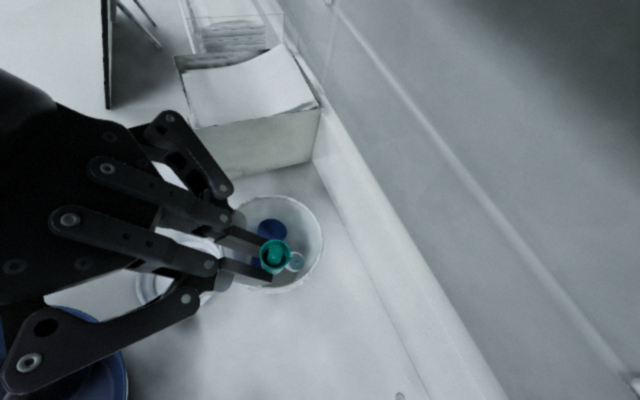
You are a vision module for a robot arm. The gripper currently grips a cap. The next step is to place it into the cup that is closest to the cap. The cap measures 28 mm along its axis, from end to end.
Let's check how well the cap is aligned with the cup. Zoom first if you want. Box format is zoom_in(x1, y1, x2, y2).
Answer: zoom_in(160, 60, 500, 400)
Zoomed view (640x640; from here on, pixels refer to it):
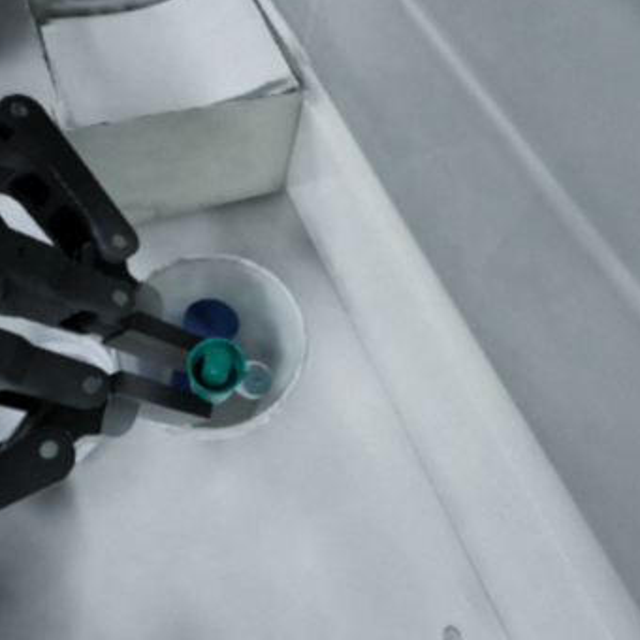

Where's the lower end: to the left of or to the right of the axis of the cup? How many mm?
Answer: Left, 1 mm

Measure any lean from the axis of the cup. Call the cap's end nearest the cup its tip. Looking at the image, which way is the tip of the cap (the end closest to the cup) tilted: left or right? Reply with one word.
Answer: left

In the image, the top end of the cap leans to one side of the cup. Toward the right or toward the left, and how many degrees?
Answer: Toward the right, 5°

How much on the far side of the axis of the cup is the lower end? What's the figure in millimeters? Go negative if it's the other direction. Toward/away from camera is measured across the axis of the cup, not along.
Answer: -31

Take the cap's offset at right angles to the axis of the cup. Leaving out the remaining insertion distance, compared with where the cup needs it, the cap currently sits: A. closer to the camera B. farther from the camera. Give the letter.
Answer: A

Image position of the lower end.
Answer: (212, 383)

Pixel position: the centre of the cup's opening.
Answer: (213, 335)

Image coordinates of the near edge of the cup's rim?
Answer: (215, 430)

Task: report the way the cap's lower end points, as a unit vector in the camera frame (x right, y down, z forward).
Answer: [-0.24, 0.49, 0.84]

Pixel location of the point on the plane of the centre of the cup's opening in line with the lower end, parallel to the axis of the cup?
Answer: (212, 404)

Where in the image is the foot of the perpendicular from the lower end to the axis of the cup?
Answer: (212, 305)

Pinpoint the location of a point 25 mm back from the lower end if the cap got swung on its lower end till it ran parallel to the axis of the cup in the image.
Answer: (211, 364)

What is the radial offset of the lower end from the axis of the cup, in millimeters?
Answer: 31 mm
